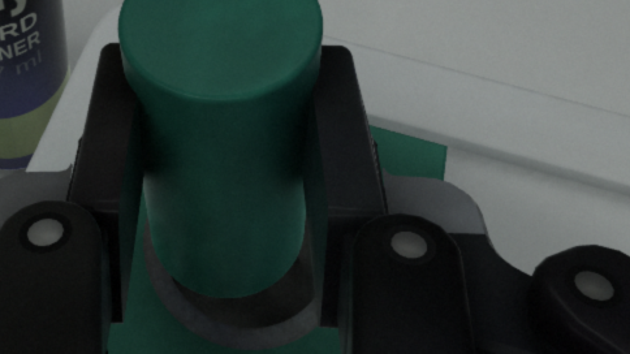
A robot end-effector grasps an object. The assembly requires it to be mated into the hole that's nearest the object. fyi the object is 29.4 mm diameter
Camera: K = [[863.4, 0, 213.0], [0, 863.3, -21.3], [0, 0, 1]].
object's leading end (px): (227, 225)
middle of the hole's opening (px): (247, 240)
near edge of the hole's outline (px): (227, 324)
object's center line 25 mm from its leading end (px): (225, 152)
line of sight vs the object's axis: 28°
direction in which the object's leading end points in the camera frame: [0.03, 0.70, 0.71]
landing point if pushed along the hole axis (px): (221, 251)
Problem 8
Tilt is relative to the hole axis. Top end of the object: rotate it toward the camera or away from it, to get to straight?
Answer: Toward
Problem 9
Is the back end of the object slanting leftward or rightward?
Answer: It slants leftward.
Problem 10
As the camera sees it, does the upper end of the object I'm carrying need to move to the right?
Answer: Yes
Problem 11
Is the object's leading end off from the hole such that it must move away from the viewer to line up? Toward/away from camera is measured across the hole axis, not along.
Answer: yes
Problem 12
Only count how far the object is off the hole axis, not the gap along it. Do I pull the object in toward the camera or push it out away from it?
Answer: Push it out away from the camera, 4 mm.
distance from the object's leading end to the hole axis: 6 mm
